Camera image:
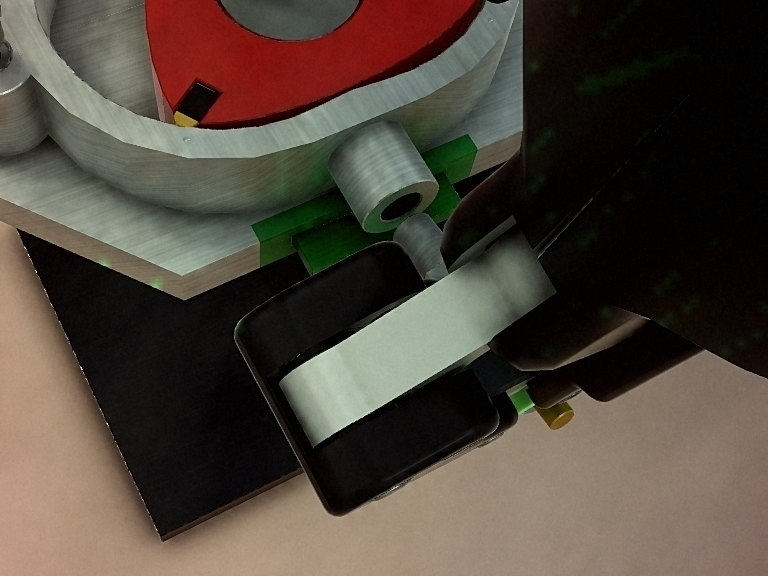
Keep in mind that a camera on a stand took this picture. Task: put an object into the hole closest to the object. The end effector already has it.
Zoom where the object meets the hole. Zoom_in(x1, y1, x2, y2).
zoom_in(340, 170, 470, 300)
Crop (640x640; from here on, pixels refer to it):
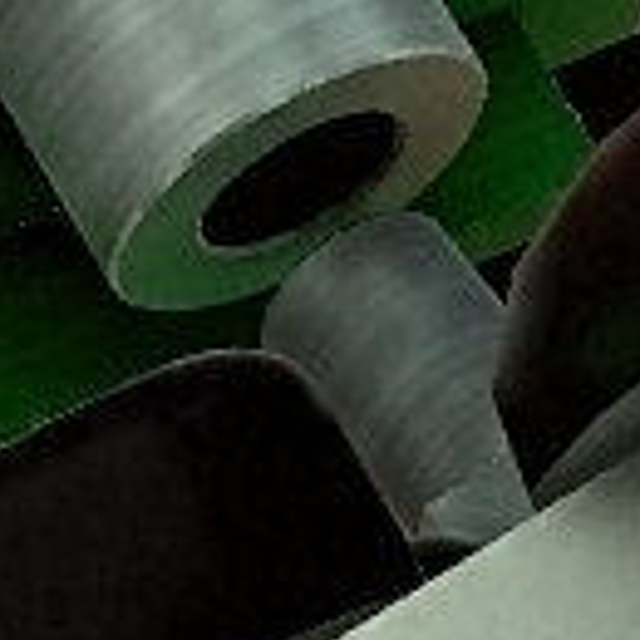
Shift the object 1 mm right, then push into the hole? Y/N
No. Tilt the object's back end 7 degrees left and 11 degrees to the far side, pivoting on its leading end. Then make that move, and slide it straight in.
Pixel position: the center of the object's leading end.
(349, 286)
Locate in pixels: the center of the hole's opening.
(300, 183)
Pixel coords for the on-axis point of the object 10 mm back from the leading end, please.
(466, 435)
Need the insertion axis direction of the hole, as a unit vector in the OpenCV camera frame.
[-0.47, -0.83, 0.31]
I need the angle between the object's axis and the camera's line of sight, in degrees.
59
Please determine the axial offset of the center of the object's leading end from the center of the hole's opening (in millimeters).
6
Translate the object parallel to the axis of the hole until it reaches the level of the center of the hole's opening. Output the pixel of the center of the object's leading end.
(291, 189)
